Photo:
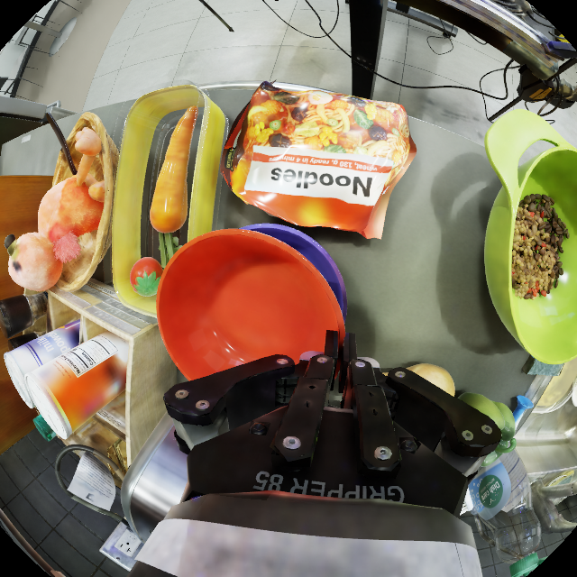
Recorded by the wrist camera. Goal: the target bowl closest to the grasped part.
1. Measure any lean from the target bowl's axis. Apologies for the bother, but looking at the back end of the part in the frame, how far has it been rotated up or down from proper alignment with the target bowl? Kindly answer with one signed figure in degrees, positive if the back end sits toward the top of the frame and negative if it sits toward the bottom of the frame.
-3°
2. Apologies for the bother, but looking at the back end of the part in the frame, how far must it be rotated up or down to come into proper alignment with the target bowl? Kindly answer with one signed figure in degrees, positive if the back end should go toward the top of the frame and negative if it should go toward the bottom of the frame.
+3°
